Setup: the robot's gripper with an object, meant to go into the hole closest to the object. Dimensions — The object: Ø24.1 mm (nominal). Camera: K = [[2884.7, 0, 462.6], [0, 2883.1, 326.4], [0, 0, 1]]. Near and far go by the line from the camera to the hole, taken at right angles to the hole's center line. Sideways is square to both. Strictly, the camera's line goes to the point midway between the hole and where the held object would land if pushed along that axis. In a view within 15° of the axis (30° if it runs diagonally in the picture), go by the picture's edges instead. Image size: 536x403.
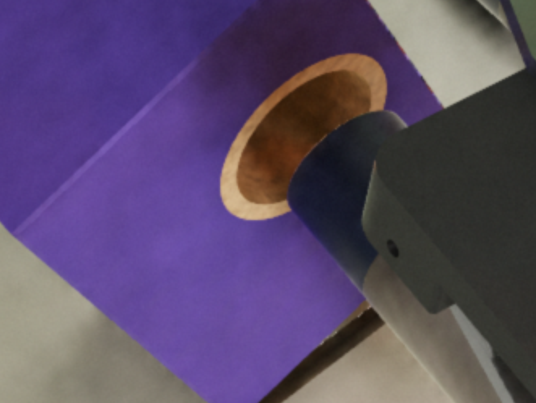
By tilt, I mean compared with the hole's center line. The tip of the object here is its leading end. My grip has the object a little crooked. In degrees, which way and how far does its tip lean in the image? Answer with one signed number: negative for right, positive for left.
-4°

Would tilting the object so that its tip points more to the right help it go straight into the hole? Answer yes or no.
no

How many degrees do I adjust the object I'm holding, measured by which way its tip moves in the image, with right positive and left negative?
-4°

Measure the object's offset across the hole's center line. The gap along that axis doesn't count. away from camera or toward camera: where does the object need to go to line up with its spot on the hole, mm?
toward camera, 3 mm

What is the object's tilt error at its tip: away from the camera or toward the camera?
The tip is off by 3° toward the camera.

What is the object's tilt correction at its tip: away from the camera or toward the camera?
The tip needs 3° away from the camera.

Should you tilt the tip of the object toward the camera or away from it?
away

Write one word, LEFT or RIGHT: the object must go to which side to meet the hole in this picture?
LEFT

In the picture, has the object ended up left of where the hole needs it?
No
